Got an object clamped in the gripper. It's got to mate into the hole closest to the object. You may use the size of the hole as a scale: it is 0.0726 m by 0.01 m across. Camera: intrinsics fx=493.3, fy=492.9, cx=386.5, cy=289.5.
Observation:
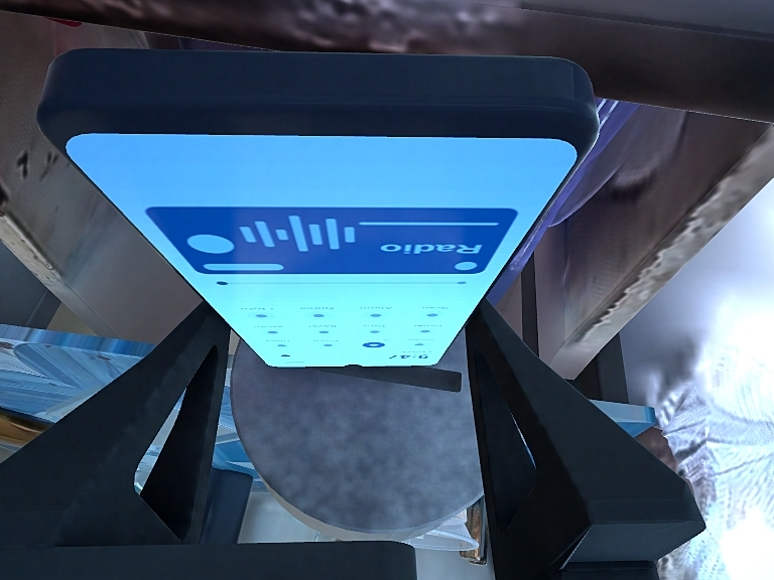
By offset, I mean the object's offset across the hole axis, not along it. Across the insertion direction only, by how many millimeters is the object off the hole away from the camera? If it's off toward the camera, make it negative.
-2.8 mm
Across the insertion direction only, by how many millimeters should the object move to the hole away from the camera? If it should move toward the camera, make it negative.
+2.8 mm
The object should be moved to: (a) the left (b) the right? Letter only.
b
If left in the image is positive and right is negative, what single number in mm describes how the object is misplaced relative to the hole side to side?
+13.1 mm
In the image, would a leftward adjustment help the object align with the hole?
No
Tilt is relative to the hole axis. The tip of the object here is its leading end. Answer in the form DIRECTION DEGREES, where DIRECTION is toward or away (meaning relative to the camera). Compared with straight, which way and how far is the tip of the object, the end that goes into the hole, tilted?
away 12
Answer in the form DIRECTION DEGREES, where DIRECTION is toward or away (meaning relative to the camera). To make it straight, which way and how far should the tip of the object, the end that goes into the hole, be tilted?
toward 12
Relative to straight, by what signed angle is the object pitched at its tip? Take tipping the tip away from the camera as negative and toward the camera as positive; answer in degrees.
-12°
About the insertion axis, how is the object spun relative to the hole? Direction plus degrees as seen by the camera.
CCW 9°
